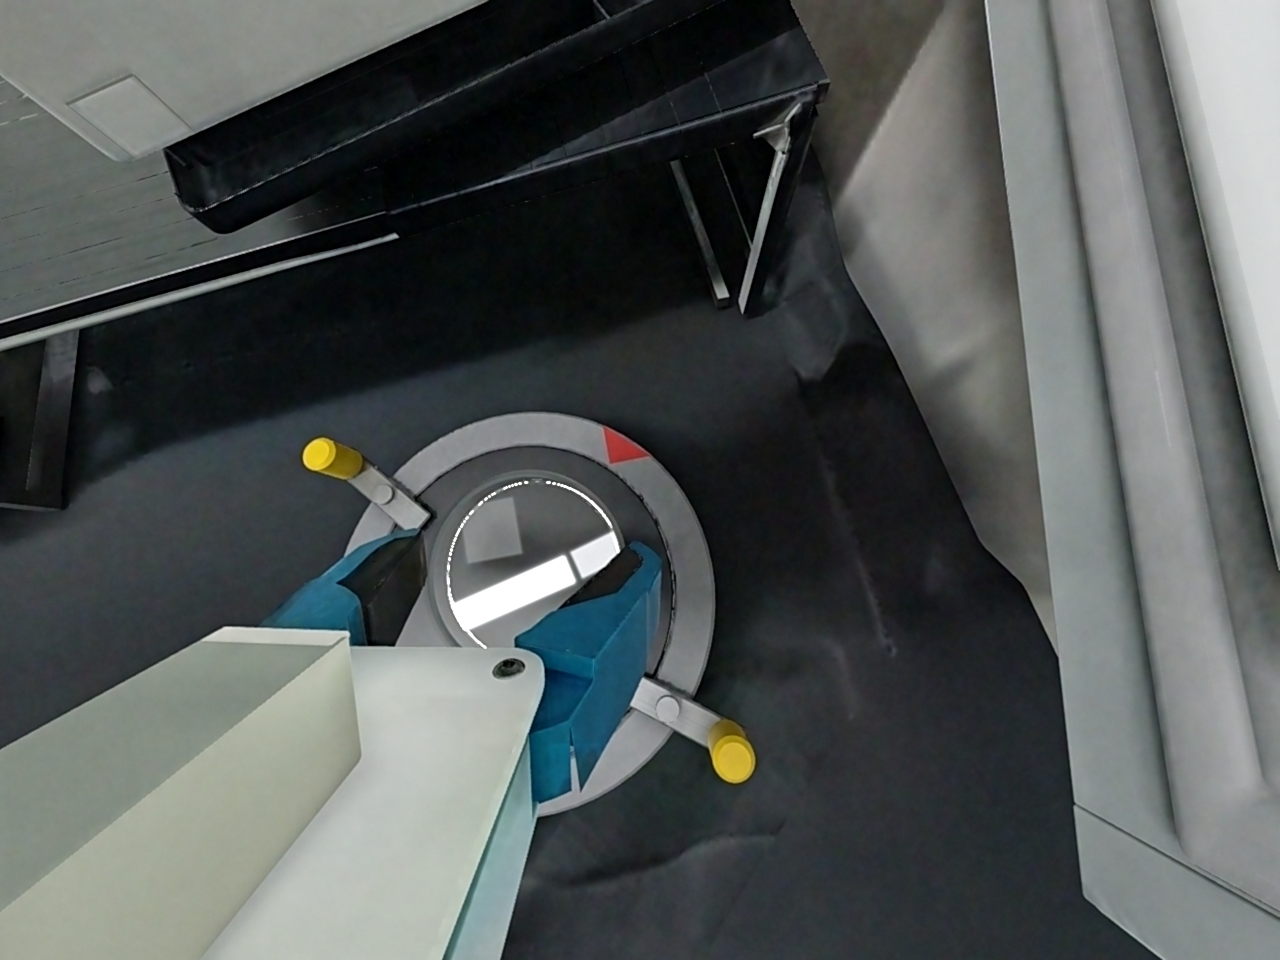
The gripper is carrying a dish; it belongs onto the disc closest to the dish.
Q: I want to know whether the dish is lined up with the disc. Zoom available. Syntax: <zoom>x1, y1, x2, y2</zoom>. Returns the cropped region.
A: <zoom>290, 310, 850, 870</zoom>
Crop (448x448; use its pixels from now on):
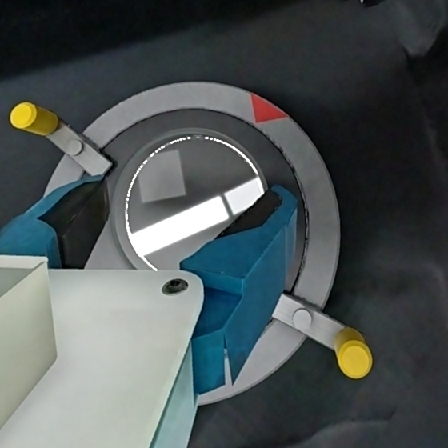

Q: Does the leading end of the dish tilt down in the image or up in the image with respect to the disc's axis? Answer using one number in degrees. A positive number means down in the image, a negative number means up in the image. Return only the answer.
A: -5

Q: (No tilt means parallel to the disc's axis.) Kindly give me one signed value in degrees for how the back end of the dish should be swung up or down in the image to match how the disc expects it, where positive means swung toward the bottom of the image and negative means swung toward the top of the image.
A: -5°

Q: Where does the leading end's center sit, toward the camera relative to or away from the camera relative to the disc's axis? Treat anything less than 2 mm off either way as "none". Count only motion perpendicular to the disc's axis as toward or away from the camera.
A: Toward

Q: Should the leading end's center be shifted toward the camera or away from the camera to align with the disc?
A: Away

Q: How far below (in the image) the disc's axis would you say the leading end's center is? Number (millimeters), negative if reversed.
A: -11
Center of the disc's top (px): (183, 225)
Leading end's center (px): (194, 207)
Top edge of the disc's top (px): (187, 108)
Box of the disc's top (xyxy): [63, 109, 306, 364]
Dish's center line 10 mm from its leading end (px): (188, 208)
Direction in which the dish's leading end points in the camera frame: [0.08, 0.14, 0.99]
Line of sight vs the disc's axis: 19 degrees
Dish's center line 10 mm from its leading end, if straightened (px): (189, 206)
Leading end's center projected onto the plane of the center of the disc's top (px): (206, 207)
